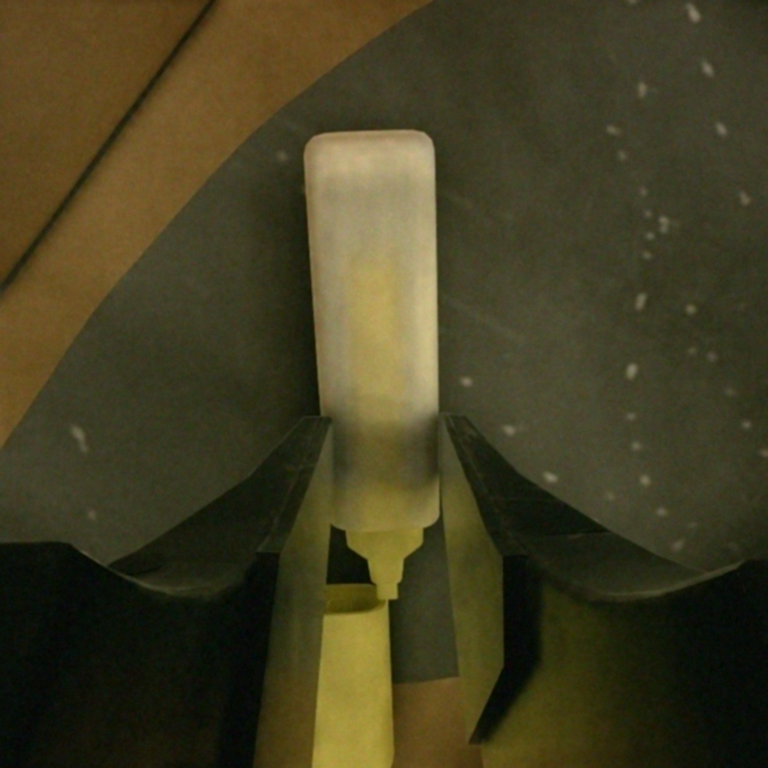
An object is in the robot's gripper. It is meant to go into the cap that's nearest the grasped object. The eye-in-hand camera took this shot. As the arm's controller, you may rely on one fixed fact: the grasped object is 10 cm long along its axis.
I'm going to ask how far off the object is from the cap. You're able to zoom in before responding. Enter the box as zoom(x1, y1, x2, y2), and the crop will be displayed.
zoom(230, 340, 610, 720)
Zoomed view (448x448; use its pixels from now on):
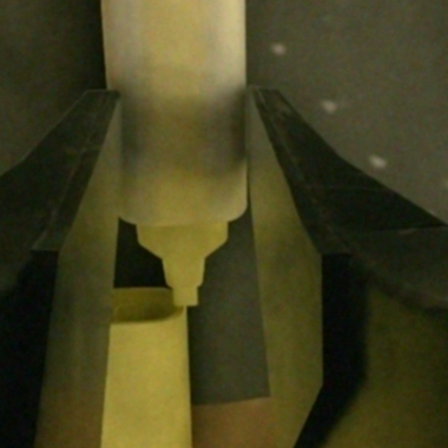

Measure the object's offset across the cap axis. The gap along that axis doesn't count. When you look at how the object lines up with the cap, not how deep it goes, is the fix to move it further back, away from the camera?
Yes

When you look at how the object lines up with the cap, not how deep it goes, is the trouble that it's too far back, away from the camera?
No

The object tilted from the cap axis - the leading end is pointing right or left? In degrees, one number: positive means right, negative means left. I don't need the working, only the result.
0

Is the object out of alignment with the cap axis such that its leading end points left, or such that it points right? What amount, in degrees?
0°

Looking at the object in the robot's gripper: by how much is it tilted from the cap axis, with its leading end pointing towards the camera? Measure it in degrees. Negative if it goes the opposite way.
-13

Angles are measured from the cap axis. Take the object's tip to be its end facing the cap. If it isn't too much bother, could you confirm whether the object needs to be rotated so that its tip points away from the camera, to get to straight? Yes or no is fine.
No

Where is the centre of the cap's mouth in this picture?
(125, 305)

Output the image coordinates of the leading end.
(185, 303)

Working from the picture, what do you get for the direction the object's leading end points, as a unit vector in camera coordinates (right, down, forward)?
[0.03, 0.92, 0.39]

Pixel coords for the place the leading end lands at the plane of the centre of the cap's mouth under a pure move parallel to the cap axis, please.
(185, 310)

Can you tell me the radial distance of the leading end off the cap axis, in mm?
12.2 mm
